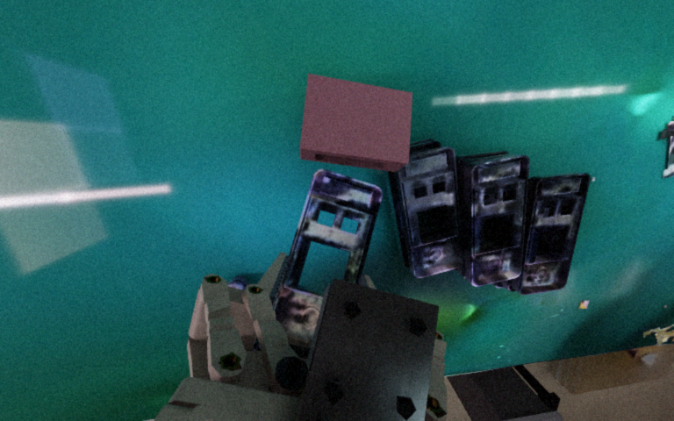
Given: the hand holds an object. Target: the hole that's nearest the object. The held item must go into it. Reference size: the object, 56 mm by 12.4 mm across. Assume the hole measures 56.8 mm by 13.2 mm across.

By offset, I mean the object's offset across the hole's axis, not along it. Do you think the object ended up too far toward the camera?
No
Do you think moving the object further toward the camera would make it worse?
No
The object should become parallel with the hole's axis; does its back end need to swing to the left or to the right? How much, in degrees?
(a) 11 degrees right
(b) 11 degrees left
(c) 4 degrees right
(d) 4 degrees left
a
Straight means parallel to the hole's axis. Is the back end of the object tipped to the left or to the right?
left
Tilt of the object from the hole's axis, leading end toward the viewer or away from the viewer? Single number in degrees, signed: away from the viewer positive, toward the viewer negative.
1
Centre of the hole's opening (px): (352, 161)
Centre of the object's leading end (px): (349, 179)
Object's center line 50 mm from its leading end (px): (332, 239)
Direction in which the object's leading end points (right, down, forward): [0.27, -0.95, 0.12]
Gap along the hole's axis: 11.4 mm
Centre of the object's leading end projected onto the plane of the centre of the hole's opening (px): (350, 165)
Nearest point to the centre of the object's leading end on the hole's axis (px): (350, 176)
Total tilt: 11 degrees
